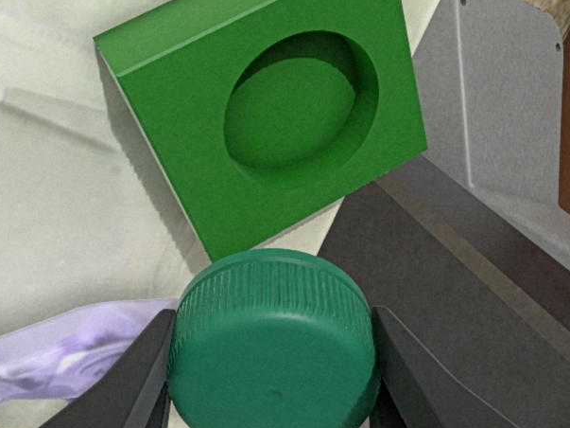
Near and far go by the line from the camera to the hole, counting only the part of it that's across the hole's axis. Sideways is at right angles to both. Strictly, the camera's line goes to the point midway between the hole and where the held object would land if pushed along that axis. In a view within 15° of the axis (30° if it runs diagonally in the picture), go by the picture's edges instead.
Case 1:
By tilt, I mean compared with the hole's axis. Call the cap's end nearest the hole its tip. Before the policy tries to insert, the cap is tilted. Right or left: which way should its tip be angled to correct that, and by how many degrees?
Left, 19 degrees
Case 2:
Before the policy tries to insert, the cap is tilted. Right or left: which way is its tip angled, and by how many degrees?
Right, 19 degrees
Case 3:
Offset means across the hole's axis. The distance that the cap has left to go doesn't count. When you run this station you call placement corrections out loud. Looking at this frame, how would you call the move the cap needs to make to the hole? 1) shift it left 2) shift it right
2
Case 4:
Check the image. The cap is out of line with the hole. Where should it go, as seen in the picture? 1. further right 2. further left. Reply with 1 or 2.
1
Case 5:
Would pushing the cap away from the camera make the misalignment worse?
Yes
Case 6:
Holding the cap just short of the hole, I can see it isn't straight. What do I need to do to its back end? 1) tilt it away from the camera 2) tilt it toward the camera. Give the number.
1
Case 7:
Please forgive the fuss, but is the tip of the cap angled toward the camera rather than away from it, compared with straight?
No
